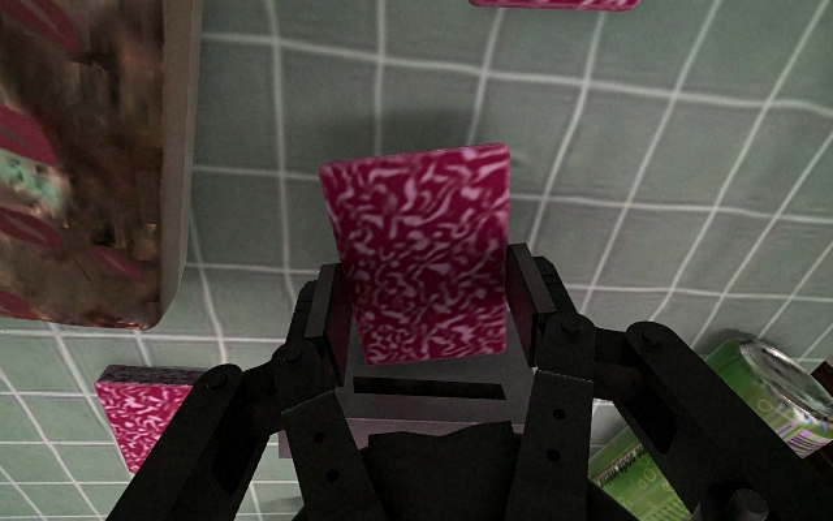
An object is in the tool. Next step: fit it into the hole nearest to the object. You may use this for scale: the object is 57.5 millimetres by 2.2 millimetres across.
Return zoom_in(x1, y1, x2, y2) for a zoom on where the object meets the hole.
zoom_in(290, 100, 700, 510)
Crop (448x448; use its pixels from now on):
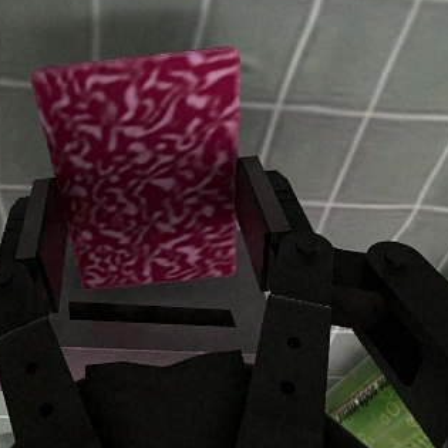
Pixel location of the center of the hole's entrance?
x=153, y=314
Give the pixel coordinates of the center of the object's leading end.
x=157, y=282
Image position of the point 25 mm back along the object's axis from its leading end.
x=152, y=233
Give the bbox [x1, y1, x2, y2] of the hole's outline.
[67, 301, 236, 327]
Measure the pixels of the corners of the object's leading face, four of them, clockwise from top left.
x=85, y=287, x=231, y=273, x=232, y=277, x=84, y=292
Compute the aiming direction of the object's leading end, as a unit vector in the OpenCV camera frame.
[0.10, 0.81, 0.57]
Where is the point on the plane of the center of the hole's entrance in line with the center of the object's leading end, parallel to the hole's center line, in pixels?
x=152, y=300
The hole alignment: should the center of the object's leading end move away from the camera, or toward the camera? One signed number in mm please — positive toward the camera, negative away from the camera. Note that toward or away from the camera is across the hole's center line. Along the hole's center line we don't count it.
6.3
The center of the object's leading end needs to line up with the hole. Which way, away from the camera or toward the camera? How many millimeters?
6.3 mm toward
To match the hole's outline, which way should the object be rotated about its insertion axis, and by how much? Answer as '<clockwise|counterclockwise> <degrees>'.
counterclockwise 2
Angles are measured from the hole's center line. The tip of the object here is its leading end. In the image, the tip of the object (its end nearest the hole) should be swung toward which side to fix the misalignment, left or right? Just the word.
left
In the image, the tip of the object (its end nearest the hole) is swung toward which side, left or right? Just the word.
right
